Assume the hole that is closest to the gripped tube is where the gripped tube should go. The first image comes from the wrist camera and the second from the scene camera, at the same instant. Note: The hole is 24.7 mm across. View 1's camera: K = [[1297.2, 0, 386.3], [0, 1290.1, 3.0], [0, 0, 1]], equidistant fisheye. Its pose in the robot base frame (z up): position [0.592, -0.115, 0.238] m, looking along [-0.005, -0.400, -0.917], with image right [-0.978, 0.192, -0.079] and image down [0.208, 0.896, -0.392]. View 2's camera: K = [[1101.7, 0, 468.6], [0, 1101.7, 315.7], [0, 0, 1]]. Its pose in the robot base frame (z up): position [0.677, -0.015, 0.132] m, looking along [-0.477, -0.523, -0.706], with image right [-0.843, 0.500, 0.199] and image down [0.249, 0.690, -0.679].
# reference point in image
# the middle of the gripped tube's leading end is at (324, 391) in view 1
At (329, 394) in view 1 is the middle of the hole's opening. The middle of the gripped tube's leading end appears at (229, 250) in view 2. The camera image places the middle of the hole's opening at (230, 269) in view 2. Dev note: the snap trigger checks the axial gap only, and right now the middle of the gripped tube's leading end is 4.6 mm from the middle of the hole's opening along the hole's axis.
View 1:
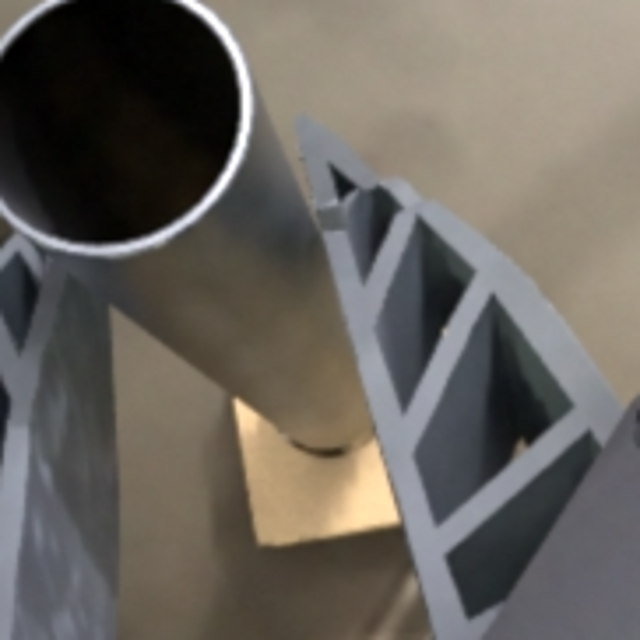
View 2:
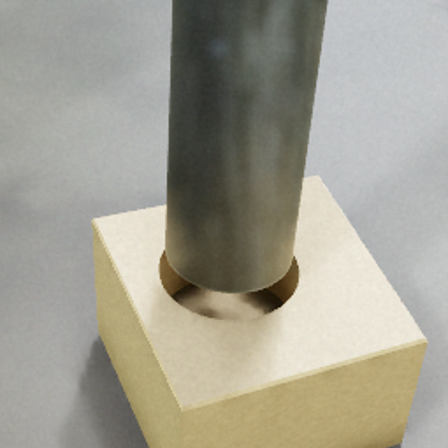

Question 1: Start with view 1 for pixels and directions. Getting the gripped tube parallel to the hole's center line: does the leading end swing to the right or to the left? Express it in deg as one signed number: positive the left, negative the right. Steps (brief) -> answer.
Leading end at (324, 391)
50 mm back along its center line: (290, 349)
If it were straight, that would be at (283, 357)
The difference has a component of 7.4 px to the right
At about 6.56 px/mm, that's 7.4 / 6.56 = 1.1 mm
Its rear end leans asin(1.1 / 50) = 1° that way, so its leading end points to the left
So: -1
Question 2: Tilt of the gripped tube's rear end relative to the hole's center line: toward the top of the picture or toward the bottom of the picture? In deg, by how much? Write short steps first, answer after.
Leading end at (324, 391)
50 mm back along its center line: (290, 349)
If it were straight, that would be at (283, 357)
The difference has a component of 8.0 px toward the top of the picture
At about 6.47 px/mm, that's 8.0 / 6.47 = 1.2 mm
Its rear end leans asin(1.2 / 50) = 1° that way, so its leading end points toward the bottom of the picture
So: 1° up
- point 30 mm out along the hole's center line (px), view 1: (307, 376)
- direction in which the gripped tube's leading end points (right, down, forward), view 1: [0.06, 0.42, 0.91]
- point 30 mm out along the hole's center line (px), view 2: (238, 136)
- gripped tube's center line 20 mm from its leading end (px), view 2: (237, 160)
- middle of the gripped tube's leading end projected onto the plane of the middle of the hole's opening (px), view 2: (228, 269)
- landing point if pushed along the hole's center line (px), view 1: (327, 394)
